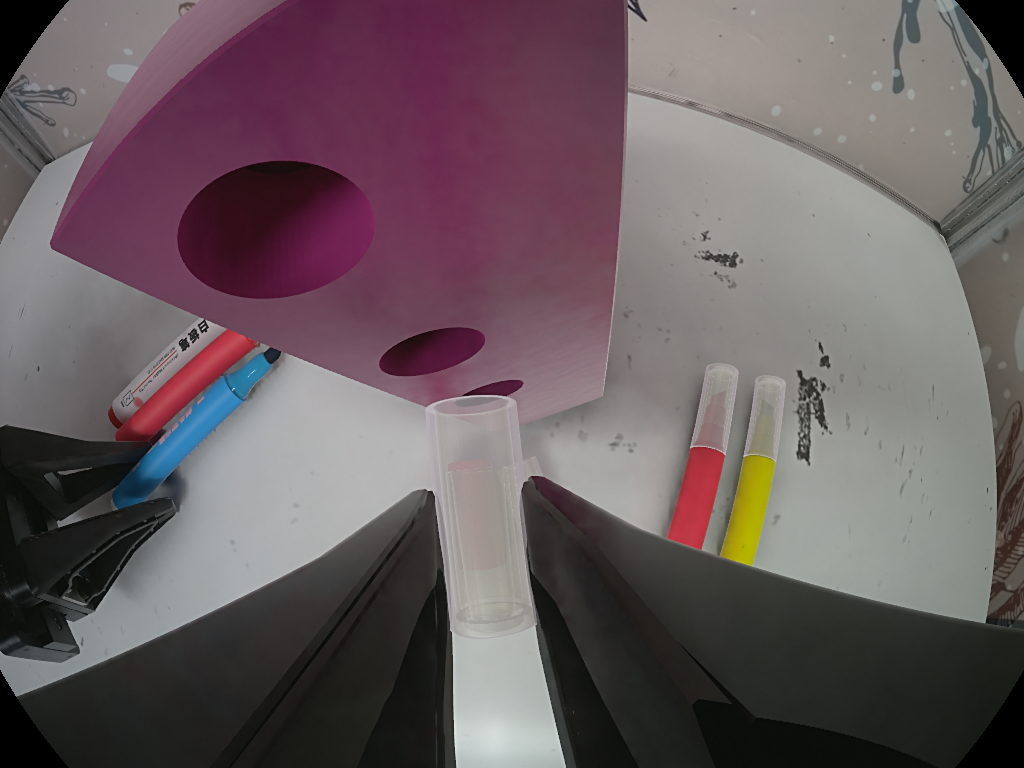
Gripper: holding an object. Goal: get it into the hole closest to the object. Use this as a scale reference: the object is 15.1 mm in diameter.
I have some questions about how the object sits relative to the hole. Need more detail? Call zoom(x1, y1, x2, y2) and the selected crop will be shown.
zoom(270, 220, 670, 620)
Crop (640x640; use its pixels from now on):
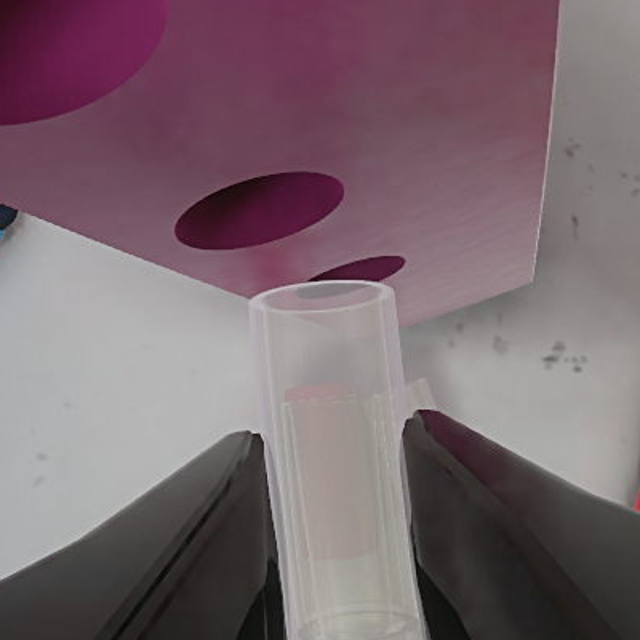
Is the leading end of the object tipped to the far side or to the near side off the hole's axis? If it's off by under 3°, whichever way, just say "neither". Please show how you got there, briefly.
If it were straight, the object would be seen about 77° from end-on
It's seen about 78° from end-on
Its tail end leans 78 - 77 = 1° to the far side, so its leading end points to the near side
Final answer: neither
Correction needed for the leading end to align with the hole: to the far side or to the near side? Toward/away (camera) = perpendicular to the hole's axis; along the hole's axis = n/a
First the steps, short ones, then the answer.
Leading end at (321, 298), hole at (260, 214)
Gap along the axis ≈ 7.3 mm
Pushed straight in, it lands at (302, 234)
Its miss has a component of 29.9 px to the far side
Scale that way ≈ 3.47 px/mm
Offset = 29.9 / 3.47 = 8.6 mm
Final answer: Near side
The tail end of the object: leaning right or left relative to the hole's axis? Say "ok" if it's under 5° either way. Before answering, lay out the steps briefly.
Leading end at (321, 298)
30 mm back along its center line: (351, 588)
If it were straight, that would be at (409, 577)
The difference has a component of 58.7 px left
At about 10.0 px/mm, that's 58.7 / 10.0 = 5.9 mm
Its tail end leans asin(5.9 / 30) = 11° that way, so its leading end points right
Final answer: Left
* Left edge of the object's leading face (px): (249, 304)
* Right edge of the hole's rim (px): (344, 191)
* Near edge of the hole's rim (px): (248, 179)
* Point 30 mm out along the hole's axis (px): (354, 531)
